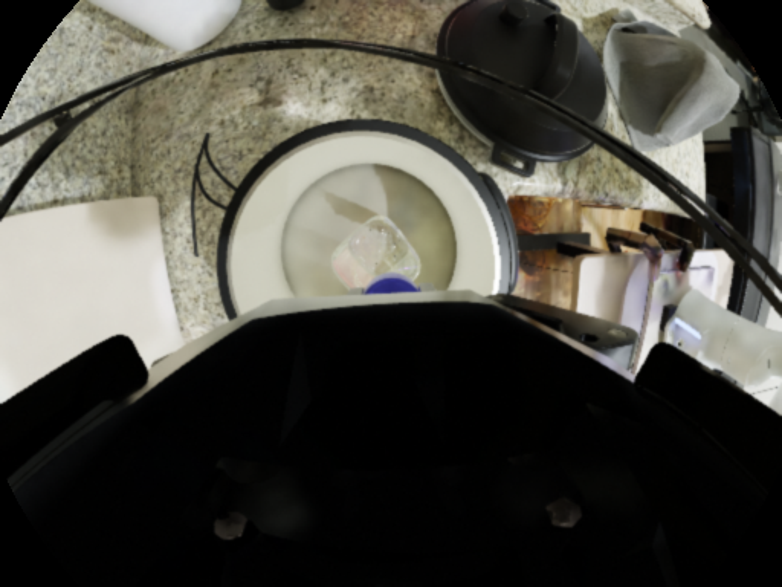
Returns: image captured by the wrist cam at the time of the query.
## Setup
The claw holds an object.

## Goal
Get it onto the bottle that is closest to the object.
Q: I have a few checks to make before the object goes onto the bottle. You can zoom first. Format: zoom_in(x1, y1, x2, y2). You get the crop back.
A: zoom_in(310, 210, 470, 370)
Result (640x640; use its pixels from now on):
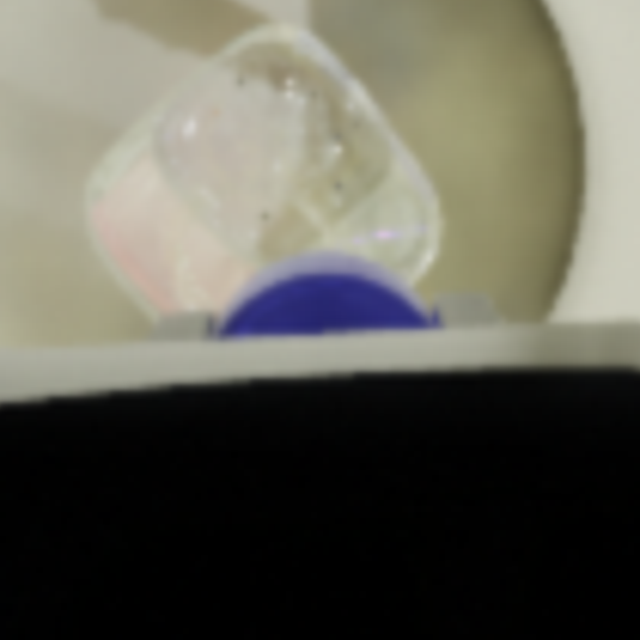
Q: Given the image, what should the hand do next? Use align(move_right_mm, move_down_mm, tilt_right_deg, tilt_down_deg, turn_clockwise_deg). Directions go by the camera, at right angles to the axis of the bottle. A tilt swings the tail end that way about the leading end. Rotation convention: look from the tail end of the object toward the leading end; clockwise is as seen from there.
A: align(-10.7, -4.6, 0, 5, 0)
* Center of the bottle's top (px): (253, 273)
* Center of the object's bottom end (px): (325, 366)
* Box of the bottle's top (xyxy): [174, 195, 332, 348]
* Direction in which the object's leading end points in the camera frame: [-0.01, -0.20, 0.98]
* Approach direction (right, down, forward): [-0.02, -0.29, 0.96]
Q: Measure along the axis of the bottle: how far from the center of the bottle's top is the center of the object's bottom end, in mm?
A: Can't tell exactly from nearly end-on: roughly 28 to 48 mm. A look from the side would settle it.
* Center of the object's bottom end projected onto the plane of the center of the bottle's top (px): (320, 300)
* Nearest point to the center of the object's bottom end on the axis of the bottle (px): (244, 334)
